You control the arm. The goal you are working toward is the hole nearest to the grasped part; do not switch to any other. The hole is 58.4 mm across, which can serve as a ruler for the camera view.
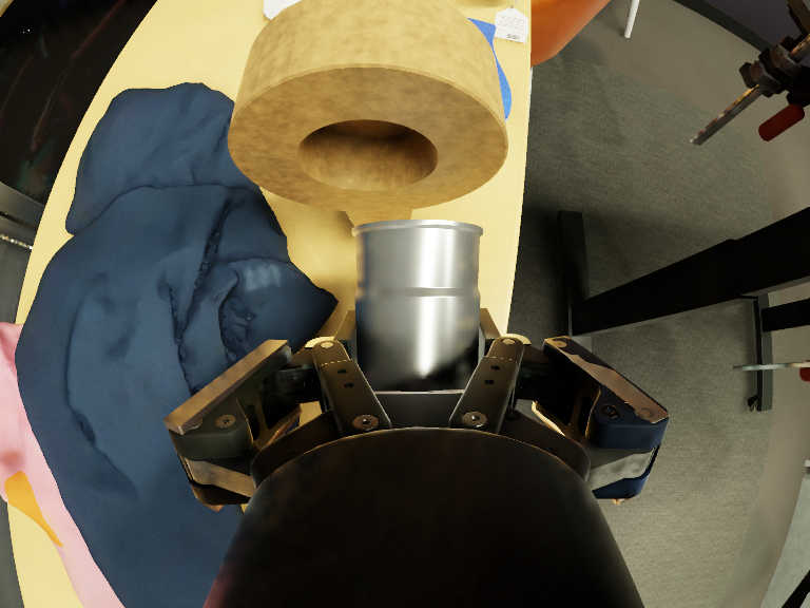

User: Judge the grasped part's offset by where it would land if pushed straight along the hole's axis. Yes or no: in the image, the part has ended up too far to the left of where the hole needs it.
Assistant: No
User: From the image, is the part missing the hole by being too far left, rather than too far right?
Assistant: No
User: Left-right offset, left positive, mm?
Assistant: -22 mm
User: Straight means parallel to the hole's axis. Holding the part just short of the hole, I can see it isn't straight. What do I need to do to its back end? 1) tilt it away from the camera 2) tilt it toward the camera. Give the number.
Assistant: 2
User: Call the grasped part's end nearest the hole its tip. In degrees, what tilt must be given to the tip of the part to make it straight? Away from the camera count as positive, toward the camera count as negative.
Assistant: +12°
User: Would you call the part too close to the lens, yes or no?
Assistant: No
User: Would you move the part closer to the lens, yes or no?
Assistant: Yes
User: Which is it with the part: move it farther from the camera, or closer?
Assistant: Move it closer to the camera, 21 mm.
